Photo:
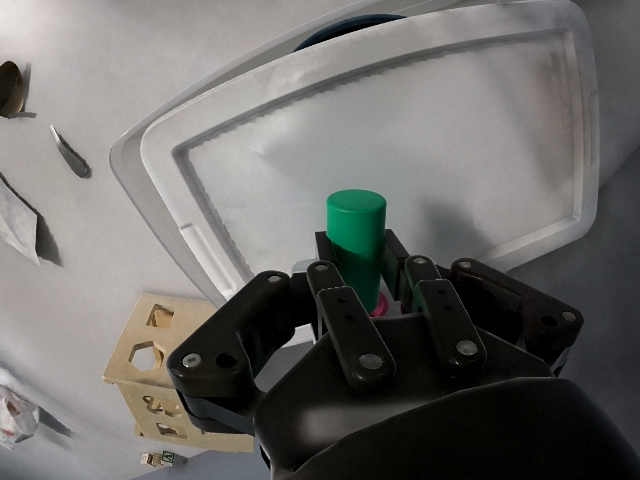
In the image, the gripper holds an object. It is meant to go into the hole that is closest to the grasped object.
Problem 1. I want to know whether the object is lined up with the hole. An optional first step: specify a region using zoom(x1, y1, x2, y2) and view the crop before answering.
zoom(260, 170, 470, 380)
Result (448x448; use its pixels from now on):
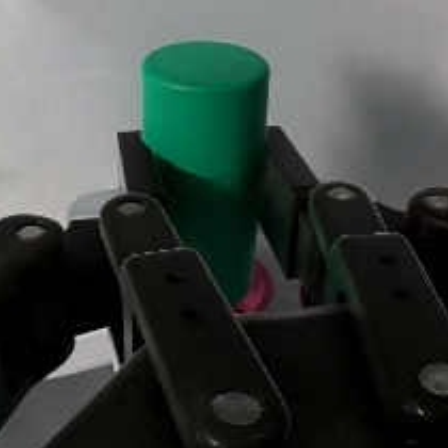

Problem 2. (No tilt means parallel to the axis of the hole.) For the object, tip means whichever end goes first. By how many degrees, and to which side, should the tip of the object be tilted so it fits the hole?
5° to the right

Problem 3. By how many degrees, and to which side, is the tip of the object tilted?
5° to the left

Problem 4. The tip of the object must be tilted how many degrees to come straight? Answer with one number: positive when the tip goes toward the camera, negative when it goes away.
-3°

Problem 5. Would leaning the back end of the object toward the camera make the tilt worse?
No

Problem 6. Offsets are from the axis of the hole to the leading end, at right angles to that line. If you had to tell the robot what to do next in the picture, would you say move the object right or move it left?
I'd say move it right.

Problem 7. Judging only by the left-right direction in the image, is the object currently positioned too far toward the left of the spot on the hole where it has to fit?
Yes

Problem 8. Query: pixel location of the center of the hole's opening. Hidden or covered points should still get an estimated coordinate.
(206, 287)

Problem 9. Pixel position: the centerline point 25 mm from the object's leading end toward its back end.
(201, 200)

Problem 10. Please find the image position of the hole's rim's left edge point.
(149, 290)

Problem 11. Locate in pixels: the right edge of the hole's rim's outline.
(263, 284)

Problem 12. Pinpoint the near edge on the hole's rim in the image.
(208, 328)

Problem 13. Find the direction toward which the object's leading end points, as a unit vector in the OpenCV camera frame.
[0.02, 0.88, 0.48]

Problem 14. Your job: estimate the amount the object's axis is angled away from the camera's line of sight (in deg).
51

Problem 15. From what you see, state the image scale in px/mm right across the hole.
3.8

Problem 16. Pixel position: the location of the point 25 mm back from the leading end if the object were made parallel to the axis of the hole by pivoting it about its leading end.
(193, 204)

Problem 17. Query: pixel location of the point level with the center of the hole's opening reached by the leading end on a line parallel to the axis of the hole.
(198, 287)

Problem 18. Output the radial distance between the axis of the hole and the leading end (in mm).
2

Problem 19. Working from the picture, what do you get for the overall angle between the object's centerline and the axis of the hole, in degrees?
5
